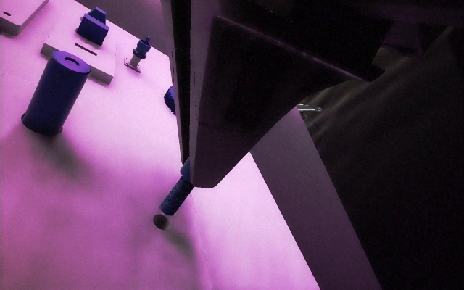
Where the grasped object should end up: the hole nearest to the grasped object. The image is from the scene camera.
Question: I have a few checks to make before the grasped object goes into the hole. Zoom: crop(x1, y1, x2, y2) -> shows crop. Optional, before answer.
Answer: crop(110, 150, 210, 250)
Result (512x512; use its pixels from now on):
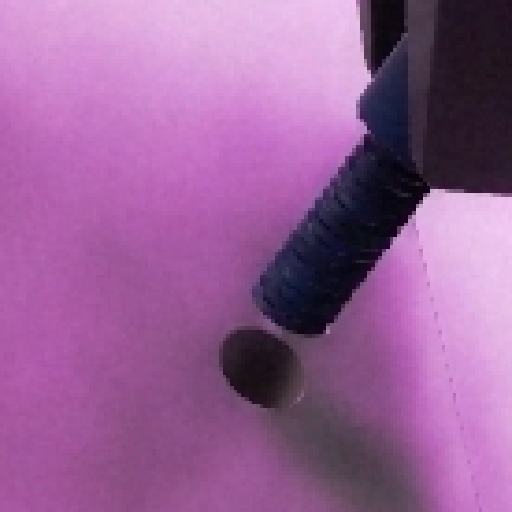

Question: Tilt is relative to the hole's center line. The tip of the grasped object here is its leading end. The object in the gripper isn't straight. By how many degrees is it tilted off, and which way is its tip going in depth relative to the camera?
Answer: 13°, tip toward the camera
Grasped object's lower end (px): (289, 308)
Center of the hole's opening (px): (264, 367)
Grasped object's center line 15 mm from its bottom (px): (382, 183)
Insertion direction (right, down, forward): [-0.60, 0.71, 0.37]
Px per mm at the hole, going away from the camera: 7.7
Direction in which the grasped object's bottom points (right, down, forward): [-0.59, 0.79, 0.15]
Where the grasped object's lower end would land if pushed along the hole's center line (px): (249, 356)
